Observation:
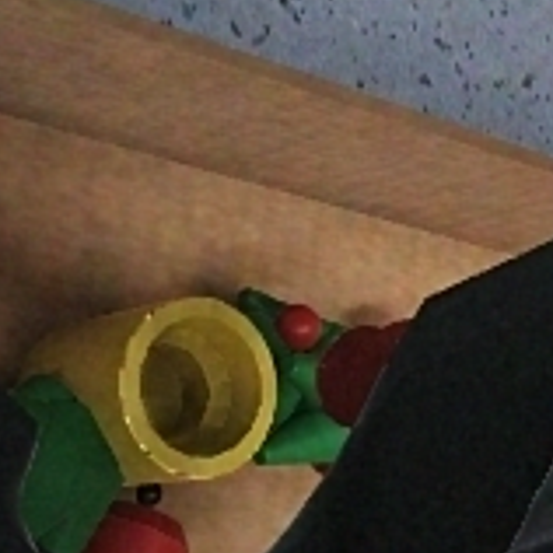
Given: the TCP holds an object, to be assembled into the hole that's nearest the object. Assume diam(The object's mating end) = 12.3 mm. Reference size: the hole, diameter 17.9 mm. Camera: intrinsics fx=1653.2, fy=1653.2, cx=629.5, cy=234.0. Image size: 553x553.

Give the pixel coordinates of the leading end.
(353, 375)
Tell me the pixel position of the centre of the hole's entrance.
(202, 386)
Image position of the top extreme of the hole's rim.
(192, 315)
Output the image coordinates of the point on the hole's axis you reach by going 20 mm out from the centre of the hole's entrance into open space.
(294, 371)
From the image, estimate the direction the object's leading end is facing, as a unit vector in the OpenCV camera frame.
[-0.70, -0.09, 0.71]
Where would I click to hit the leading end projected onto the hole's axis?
(356, 361)
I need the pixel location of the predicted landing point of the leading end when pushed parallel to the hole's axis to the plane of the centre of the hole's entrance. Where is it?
(199, 399)
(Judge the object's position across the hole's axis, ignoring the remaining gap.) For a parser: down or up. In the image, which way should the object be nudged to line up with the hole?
up
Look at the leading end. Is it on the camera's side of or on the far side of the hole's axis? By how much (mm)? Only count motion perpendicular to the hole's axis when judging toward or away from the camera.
camera's side, 0.7 mm
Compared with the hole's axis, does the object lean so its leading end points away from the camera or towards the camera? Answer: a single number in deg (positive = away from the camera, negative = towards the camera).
5
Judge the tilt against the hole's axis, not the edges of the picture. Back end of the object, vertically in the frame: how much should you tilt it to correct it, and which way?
13°, up
